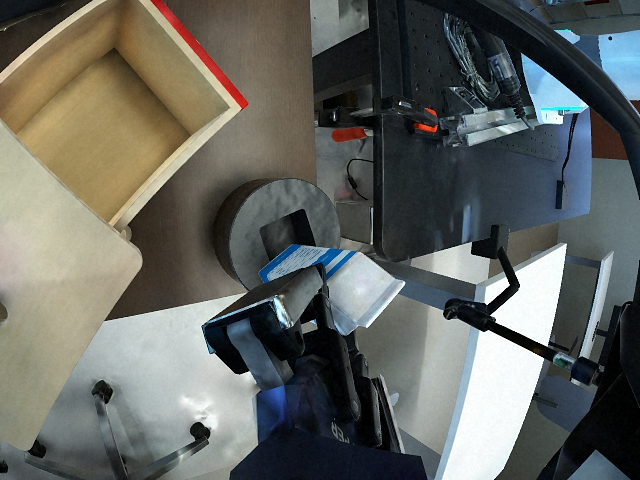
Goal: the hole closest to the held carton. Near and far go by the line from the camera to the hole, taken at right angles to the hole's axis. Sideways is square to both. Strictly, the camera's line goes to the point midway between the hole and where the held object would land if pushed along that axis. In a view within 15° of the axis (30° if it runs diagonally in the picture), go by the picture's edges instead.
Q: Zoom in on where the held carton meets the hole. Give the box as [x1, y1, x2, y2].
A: [190, 160, 430, 400]
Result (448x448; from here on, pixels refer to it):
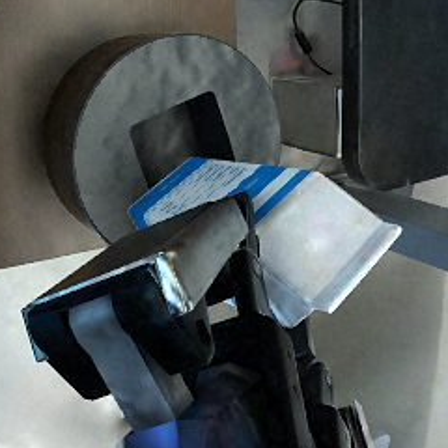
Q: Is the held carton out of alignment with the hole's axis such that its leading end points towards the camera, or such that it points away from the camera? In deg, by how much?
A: 1° towards
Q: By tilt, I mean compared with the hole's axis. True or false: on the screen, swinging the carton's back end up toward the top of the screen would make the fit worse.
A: True
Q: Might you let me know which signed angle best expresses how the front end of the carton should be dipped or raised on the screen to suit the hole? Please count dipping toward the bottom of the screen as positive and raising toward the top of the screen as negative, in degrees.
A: -6°
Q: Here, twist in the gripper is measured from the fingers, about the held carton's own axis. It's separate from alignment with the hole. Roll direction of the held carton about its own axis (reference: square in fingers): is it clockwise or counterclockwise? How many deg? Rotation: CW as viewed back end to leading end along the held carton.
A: 2° clockwise
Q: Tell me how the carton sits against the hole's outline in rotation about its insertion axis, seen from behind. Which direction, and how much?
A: Counterclockwise, 10 degrees
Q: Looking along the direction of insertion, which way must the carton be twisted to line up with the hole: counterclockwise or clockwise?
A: clockwise
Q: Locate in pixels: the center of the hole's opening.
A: (186, 153)
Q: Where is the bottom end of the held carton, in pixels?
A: (180, 217)
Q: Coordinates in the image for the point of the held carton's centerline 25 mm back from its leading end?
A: (213, 226)
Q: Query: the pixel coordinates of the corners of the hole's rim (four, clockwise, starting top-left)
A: (126, 127), (213, 88), (240, 175), (159, 219)
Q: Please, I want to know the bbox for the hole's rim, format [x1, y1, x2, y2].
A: [126, 88, 240, 219]
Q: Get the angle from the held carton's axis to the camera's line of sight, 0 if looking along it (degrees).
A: 32
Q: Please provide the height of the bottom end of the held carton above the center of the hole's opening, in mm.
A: 4.2
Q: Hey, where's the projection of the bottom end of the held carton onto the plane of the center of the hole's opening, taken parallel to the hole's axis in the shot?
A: (176, 214)
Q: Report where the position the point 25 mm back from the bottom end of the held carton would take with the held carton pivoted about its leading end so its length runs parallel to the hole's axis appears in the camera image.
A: (210, 232)
